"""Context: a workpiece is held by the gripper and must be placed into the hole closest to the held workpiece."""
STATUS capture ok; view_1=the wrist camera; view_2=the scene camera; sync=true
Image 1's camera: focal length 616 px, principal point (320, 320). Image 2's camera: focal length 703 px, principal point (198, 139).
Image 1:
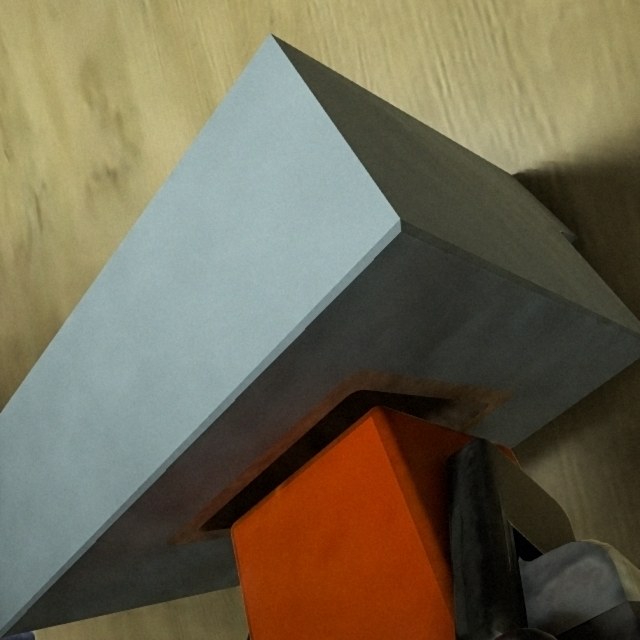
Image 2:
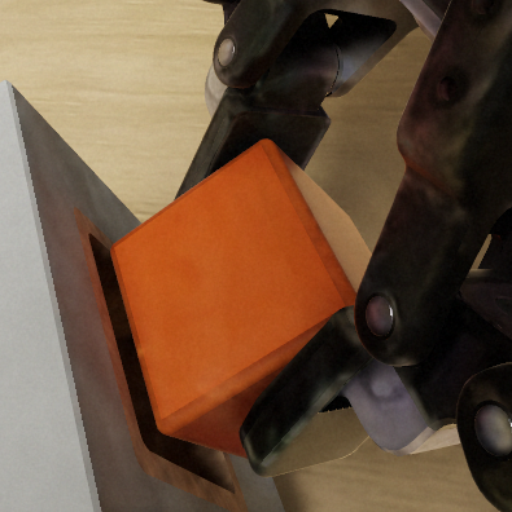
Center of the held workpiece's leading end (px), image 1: (373, 482)
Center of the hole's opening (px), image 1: (351, 464)
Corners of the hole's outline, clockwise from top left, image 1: (193, 532), (355, 388), (492, 403), (349, 513)
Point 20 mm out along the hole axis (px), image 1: (402, 568)
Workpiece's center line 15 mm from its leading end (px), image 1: (402, 560)
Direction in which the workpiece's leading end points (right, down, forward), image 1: [-0.27, -0.72, 0.65]
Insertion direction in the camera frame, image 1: [-0.40, -0.76, 0.52]
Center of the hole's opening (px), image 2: (163, 364)
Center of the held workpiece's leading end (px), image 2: (187, 358)
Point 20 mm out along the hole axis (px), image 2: (254, 318)
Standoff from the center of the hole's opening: 4.0 mm
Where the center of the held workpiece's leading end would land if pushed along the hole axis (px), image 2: (169, 367)
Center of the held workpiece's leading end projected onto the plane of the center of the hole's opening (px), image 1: (364, 462)
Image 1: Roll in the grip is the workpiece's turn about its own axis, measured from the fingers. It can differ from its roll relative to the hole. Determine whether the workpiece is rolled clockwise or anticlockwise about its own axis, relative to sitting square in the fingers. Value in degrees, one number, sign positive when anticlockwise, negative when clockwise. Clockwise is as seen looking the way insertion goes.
0.6
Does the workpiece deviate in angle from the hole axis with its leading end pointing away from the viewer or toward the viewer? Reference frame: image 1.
Away
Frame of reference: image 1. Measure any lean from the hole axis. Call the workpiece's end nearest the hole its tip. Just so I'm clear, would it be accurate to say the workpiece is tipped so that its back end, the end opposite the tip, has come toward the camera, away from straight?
Yes
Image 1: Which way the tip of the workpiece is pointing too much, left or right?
It points too much to the right.
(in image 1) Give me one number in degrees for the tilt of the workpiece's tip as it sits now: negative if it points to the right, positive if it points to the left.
-6.2°
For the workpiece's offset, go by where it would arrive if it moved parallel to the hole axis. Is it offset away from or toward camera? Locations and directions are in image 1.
Away
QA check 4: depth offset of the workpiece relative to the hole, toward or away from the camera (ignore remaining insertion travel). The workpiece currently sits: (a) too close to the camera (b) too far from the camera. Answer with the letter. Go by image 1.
b
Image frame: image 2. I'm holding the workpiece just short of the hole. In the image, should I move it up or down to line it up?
up
